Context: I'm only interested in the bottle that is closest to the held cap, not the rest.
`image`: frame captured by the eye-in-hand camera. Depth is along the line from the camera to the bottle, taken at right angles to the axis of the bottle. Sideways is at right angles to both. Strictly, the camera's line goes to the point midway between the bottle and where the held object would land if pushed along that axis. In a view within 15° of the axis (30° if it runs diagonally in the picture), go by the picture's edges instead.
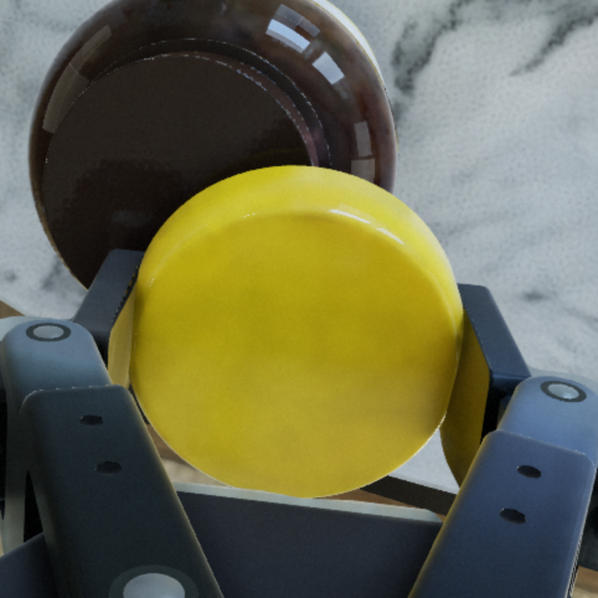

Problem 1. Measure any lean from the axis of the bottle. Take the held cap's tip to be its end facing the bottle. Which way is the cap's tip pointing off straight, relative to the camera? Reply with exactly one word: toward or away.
toward
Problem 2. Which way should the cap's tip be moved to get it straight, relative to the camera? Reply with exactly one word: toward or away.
away
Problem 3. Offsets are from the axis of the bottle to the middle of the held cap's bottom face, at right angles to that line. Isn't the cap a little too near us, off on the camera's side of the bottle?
No
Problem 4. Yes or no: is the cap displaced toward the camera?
No
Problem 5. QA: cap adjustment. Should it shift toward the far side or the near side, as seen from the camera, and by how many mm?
Near side, 9.3 mm
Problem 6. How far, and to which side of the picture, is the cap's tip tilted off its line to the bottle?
7° to the left
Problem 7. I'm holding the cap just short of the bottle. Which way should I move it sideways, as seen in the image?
Left.
